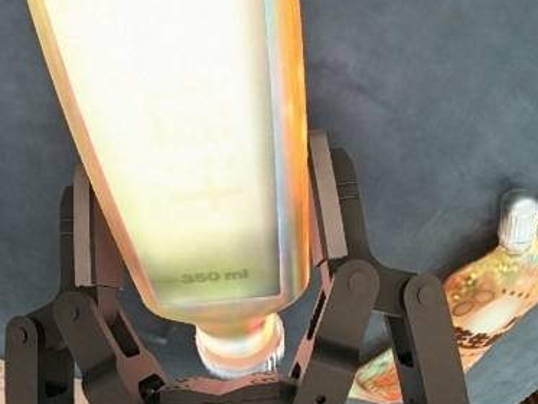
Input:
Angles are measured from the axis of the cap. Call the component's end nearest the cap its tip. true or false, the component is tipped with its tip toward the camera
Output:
false
